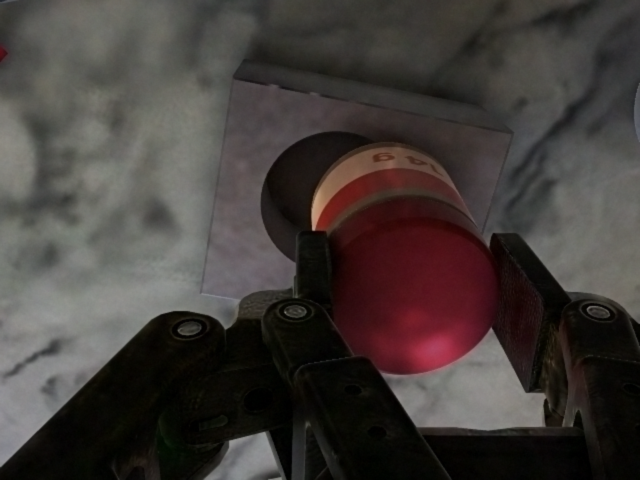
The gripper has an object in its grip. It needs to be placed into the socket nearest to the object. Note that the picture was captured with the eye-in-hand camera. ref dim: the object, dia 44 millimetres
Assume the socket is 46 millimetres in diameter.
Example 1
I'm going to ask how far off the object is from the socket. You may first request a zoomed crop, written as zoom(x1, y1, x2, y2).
zoom(170, 0, 560, 390)
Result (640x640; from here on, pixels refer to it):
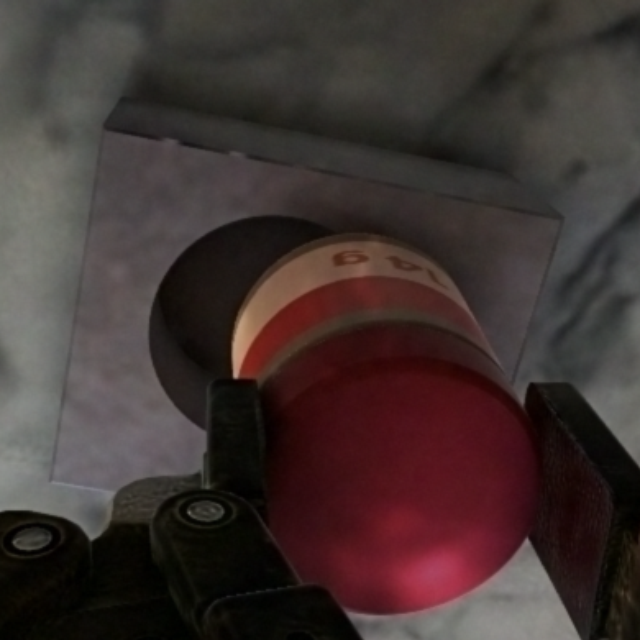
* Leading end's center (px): (349, 341)
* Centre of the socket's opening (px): (270, 336)
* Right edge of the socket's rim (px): (391, 309)
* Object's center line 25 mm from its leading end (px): (367, 405)
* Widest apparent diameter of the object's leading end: 232 px
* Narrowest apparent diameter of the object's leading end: 207 px
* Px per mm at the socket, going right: 5.3
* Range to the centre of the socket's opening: 20.9 cm
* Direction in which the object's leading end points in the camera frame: [-0.04, -0.46, 0.89]
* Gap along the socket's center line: 3 mm
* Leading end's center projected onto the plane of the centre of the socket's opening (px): (347, 336)
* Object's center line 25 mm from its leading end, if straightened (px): (365, 391)

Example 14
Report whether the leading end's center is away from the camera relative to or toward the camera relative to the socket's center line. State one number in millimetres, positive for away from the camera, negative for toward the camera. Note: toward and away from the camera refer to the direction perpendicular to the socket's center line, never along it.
3

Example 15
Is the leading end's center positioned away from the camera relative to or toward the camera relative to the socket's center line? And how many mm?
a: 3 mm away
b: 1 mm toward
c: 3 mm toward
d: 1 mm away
a

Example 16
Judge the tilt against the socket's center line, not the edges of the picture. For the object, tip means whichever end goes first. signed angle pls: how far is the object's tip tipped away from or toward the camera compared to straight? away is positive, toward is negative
-6°

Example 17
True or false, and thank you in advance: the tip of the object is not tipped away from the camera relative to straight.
True
